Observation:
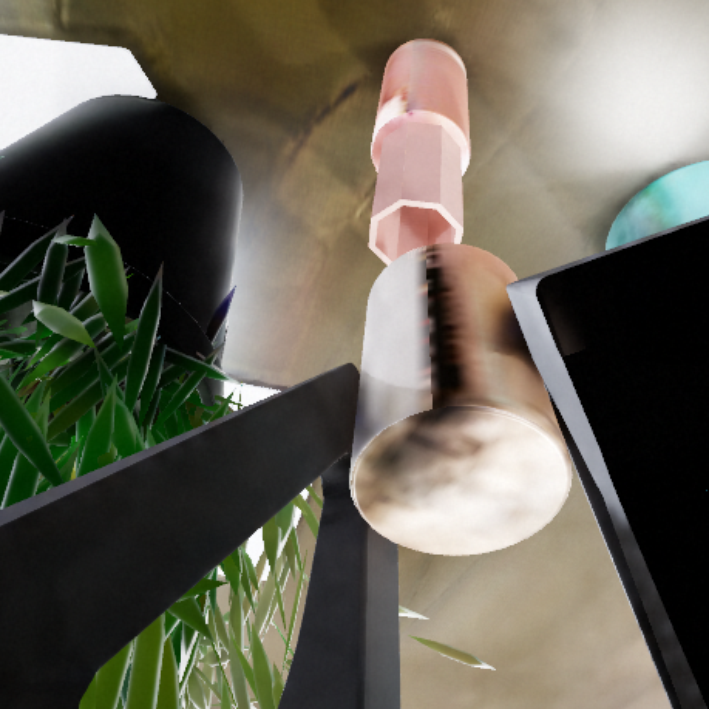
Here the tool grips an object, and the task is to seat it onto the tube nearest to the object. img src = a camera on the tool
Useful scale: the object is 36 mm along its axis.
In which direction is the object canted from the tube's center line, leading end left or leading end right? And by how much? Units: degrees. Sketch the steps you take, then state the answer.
Leading end at (446, 309)
30 mm back along its center line: (457, 450)
If it were straight, that would be at (445, 478)
The difference has a component of 10.2 px right
At about 7.92 px/mm, that's 10.2 / 7.92 = 1.3 mm
Its tail end leans asin(1.3 / 30) = 2° that way, so its leading end points left
So: Left, 2°

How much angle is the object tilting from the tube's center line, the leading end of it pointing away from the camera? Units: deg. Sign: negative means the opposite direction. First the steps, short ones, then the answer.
Leading end at (446, 309)
30 mm back along its center line: (457, 450)
If it were straight, that would be at (445, 478)
The difference has a component of 23.9 px toward the camera
At about 4.23 px/mm, that's 23.9 / 4.23 = 5.7 mm
Its tail end leans asin(5.7 / 30) = 11° that way, so its leading end points away from the camera
So: 11

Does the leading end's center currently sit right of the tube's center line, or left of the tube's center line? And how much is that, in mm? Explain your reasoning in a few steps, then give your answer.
Leading end at (446, 309), tube at (415, 238)
Gap along the axis ≈ 29.9 mm
Pushed straight on, it lands at (446, 202)
Its miss has a component of 29.8 px right
Scale that way ≈ 4.83 px/mm
Offset = 29.8 / 4.83 = 6.2 mm
So: Right, 6.2 mm

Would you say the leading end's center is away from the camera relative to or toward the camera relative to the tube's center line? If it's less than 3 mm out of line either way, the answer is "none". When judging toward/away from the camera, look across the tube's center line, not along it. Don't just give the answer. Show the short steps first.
Leading end at (446, 309), tube at (415, 238)
Gap along the axis ≈ 29.9 mm
Pushed straight on, it lands at (446, 202)
Its miss has a component of 37.2 px toward the camera
Scale that way ≈ 3.81 px/mm
Offset = 37.2 / 3.81 = 9.8 mm
So: Toward

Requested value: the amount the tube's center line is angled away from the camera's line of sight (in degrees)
40°

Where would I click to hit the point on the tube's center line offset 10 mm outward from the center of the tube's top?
(413, 270)
